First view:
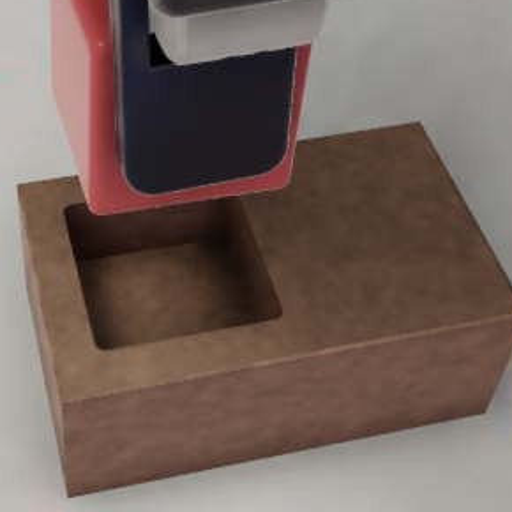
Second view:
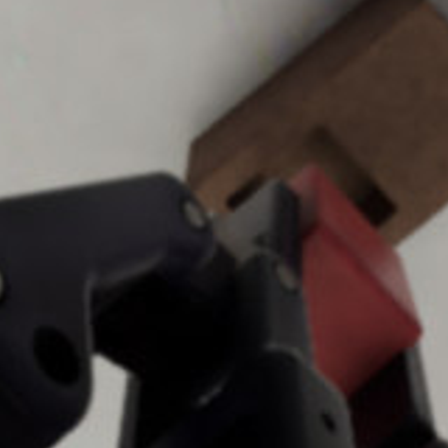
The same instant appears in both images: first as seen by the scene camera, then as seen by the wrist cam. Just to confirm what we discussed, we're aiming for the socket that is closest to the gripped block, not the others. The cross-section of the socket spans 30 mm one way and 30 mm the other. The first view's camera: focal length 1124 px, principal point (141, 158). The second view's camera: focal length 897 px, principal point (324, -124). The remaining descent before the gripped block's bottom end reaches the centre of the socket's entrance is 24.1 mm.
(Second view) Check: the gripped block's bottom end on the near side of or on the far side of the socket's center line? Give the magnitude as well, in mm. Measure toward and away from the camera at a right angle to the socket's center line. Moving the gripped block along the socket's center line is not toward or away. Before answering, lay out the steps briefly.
The second view: leading end at (306, 254), socket at (312, 206)
The first view: leading end at (165, 139), socket at (169, 259)
Let g be the gap along the axis, d the offset away from the second view's camera, and s the offset to the right in the second view
s ≈ -2.5 mm
In the second view it looks 9.4 mm out along the axis: 0.49 g + 0.87 d + 0.01 s = 9.4
In the first view it looks 17.6 mm out along the axis: 0.62 g - 0.75 d - 0.23 s = 17.6
Solving: g = 24.1 mm, d = -2.8 mm
Answer: 2.8 mm to the near side

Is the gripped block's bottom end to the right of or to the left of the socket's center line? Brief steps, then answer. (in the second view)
Leading end at (306, 254), socket at (312, 206)
Gap along the axis ≈ 24.1 mm
Pushed straight in, it lands at (300, 196)
Its miss has a component of 10.4 px left
Scale that way ≈ 4.22 px/mm
Offset = 10.4 / 4.22 = 2.5 mm
Answer: left

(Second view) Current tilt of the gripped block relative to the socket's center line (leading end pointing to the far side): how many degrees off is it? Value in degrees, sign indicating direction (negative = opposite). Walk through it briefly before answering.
Leading end at (306, 254)
20 mm back along its center line: (311, 305)
If it were straight, that would be at (313, 314)
The difference has a component of 9.0 px to the near side
At about 4.82 px/mm, that's 9.0 / 4.82 = 1.9 mm
Its rear end leans asin(1.9 / 20) = 5° that way, so its leading end points to the far side
Answer: 5

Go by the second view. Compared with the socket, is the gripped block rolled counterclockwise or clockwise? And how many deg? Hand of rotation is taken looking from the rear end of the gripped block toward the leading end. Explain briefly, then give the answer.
Across its leading end, its midline runs from (255, 300) to (358, 208)
Matched to the socket, that would run from (254, 299) to (359, 209)
So it's rolled about 2° counterclockwise
Answer: 2 degrees counterclockwise
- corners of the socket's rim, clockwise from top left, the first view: (61, 206), (232, 178), (285, 317), (96, 352)
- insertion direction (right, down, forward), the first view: [-0.02, 0.69, 0.72]
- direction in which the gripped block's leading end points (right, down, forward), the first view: [-0.04, 0.75, 0.66]
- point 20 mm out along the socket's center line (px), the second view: (318, 253)
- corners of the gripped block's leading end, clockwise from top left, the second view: (208, 251), (312, 158), (403, 257), (301, 349)
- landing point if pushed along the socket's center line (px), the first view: (160, 243)

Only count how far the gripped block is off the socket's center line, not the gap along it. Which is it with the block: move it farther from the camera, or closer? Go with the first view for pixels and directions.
Move it closer to the camera, 3.3 mm.

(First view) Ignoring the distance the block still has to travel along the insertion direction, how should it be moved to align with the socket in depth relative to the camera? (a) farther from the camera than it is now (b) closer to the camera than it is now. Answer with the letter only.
b
